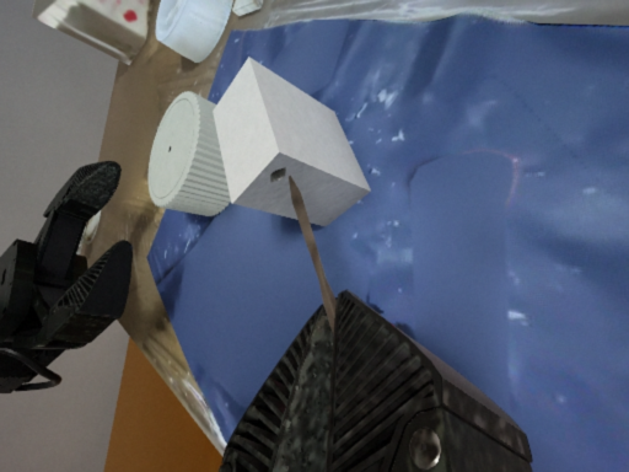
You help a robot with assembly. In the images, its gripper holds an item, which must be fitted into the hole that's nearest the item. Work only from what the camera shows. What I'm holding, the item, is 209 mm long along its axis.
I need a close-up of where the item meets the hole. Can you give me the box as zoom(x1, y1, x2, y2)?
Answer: zoom(220, 140, 350, 270)
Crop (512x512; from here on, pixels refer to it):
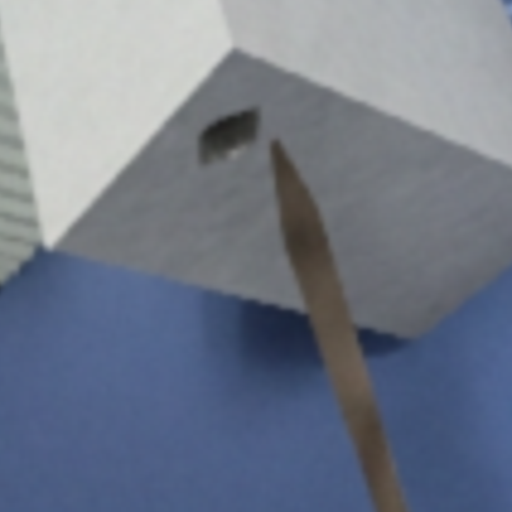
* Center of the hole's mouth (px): (229, 137)
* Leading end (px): (274, 142)
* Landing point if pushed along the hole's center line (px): (263, 108)
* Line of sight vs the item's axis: 50°
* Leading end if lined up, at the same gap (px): (239, 171)
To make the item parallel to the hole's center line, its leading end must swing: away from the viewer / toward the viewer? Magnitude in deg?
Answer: Toward, 1°
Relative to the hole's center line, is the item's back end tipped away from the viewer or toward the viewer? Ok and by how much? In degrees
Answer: Toward, 1°
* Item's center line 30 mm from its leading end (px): (360, 408)
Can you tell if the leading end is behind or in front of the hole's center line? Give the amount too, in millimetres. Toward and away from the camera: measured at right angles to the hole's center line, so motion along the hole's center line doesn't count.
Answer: In front, 2.7 mm
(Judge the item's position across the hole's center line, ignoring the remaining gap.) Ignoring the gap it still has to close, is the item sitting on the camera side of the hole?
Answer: Yes
